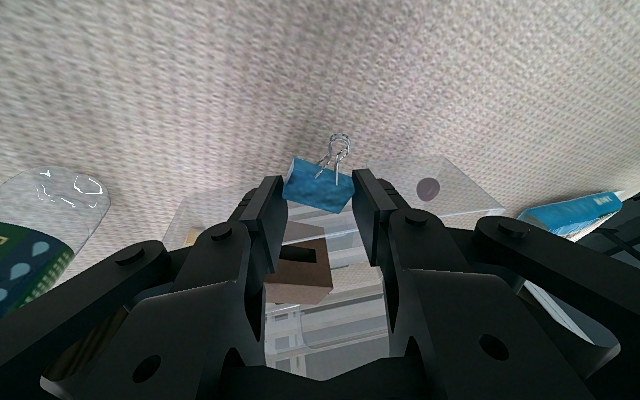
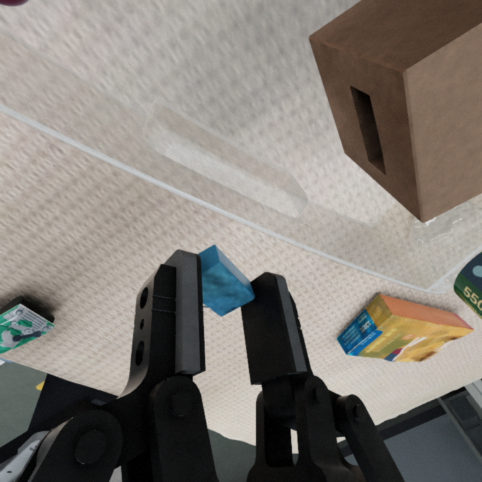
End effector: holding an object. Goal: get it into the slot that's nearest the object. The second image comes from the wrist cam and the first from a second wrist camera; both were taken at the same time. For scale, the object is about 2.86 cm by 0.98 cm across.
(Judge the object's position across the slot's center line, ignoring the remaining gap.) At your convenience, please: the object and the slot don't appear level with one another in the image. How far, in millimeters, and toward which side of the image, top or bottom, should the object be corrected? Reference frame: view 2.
Toward the top, 19.5 mm

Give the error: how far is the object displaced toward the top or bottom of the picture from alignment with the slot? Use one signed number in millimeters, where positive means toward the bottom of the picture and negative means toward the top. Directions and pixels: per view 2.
+19.5 mm

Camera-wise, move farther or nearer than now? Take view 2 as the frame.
Nearer

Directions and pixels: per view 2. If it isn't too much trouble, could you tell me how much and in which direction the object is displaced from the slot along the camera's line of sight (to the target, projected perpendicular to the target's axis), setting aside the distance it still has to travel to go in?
1.5 mm away from the camera

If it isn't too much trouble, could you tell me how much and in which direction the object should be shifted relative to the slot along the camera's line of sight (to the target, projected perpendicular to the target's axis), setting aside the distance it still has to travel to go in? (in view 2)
1.5 mm toward the camera
